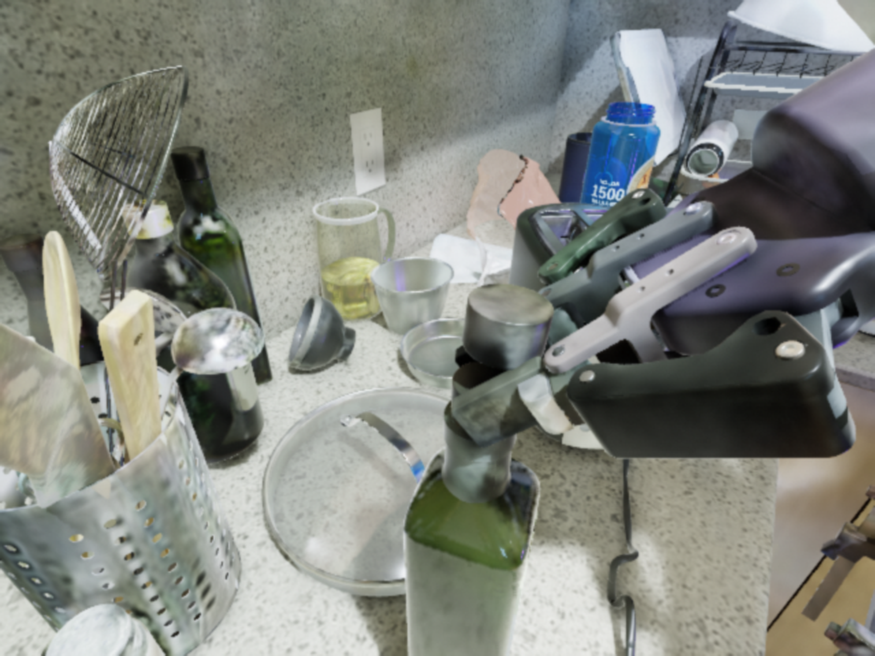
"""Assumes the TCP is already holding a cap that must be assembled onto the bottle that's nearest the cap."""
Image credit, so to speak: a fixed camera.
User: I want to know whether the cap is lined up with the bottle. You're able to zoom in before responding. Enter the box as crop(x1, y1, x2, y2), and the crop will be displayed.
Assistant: crop(430, 270, 590, 430)
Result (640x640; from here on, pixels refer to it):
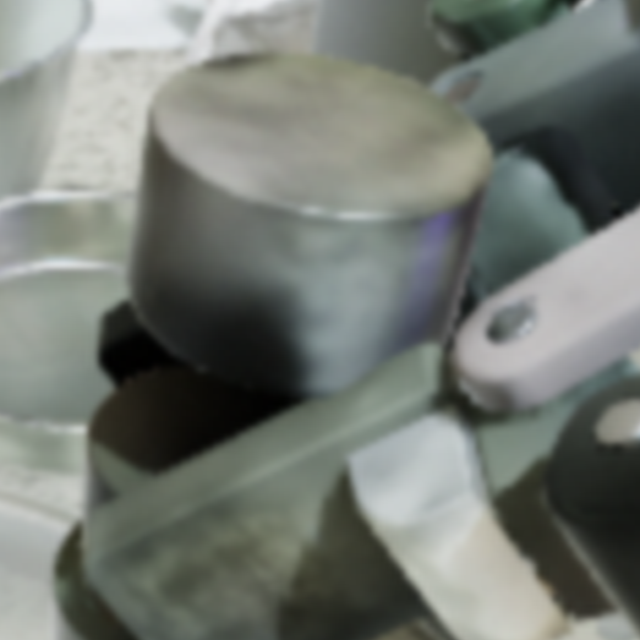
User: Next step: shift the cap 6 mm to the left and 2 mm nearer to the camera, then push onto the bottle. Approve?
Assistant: No. Swing the cap's top 5 degrees to the left and 3 degrees nearer to the camera, pivoting on its leading end. Then make that move, and guide it straight on.
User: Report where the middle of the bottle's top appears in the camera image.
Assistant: x=213, y=439
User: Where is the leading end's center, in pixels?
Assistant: x=285, y=307
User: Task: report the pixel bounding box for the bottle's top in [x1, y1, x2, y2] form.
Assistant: [87, 362, 342, 525]
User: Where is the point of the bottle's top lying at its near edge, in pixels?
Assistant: x=203, y=526
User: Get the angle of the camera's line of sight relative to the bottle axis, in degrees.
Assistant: 51 degrees
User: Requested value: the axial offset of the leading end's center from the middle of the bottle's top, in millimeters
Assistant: 15 mm
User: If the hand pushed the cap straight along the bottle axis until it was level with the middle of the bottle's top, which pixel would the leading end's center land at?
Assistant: x=271, y=435
